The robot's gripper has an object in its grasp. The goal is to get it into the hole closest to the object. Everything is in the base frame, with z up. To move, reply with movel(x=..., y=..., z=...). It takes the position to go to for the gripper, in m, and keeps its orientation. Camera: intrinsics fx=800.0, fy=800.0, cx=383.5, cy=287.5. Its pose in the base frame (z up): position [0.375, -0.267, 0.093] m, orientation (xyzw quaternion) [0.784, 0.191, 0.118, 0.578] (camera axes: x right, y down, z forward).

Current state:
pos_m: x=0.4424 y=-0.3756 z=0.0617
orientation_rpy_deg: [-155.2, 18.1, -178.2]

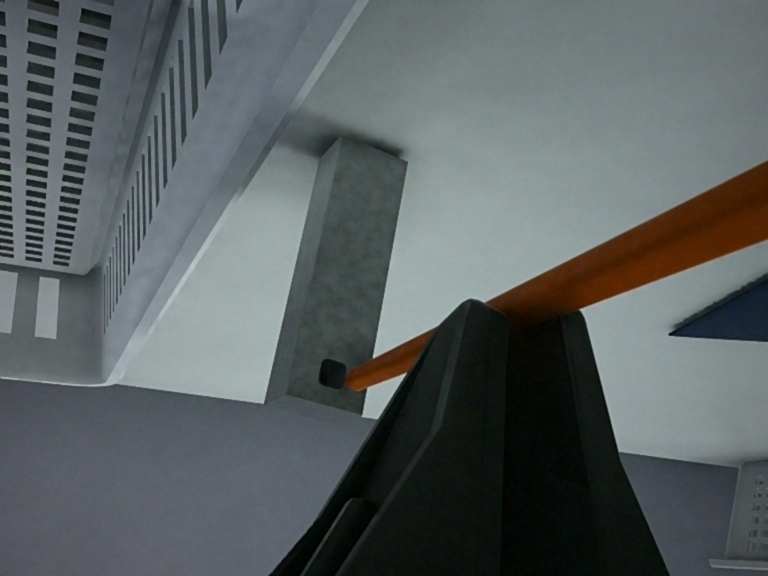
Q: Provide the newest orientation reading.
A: [-155.2, 18.1, -178.2]
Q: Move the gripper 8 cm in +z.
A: movel(x=0.4424, y=-0.3756, z=0.1417)
